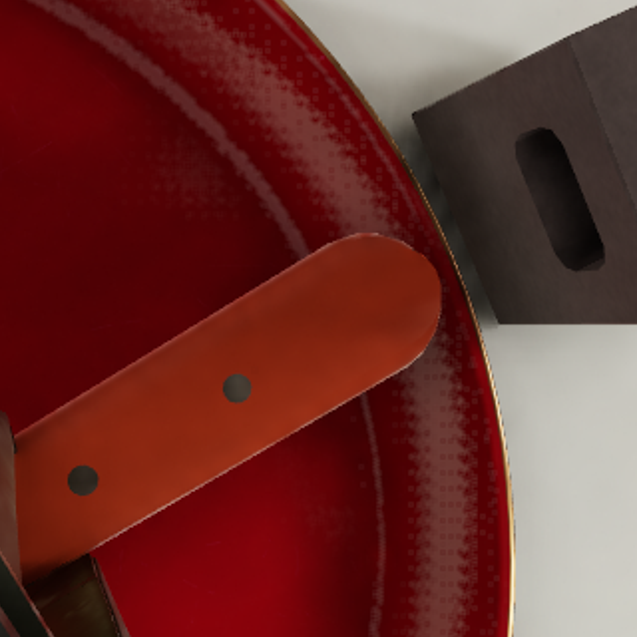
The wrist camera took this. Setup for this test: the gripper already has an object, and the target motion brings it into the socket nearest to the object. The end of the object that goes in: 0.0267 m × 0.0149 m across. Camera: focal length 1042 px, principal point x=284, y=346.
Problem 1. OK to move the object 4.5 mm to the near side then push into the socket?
No. Swing the object's back end 4 degrees toward the top of the picture, pivoting on its leading end. Twist it 2 degrees clockwise, as seen from its back end. Then make that move, and push it straight in.
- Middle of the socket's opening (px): x=558, y=201
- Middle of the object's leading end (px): x=420, y=272
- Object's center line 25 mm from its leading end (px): x=310, y=338
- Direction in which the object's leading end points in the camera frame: [0.84, -0.50, 0.22]
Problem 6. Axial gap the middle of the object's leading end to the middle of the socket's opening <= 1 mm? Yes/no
No
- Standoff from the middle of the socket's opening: 30.1 mm
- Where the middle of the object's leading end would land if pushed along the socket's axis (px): x=549, y=209
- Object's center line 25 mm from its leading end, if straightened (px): x=306, y=329
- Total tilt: 4 degrees
